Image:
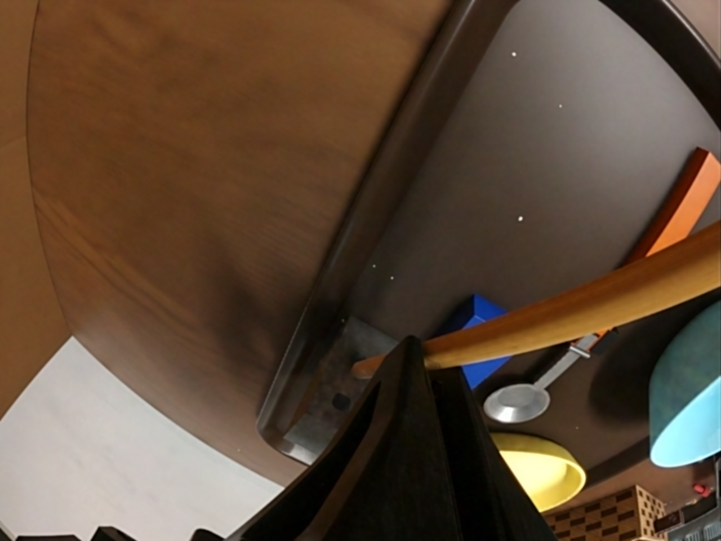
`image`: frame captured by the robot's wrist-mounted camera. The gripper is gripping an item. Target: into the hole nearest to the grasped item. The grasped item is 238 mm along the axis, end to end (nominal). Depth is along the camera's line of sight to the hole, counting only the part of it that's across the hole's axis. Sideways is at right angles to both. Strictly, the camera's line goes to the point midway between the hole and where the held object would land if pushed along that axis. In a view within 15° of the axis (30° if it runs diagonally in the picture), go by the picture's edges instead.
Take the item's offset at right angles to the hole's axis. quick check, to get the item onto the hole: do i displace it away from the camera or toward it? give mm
away from the camera, 7.0 mm
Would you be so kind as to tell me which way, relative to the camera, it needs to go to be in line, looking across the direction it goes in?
Away from the camera
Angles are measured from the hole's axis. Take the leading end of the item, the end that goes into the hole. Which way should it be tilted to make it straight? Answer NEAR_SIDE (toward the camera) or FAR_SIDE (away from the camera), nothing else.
NEAR_SIDE
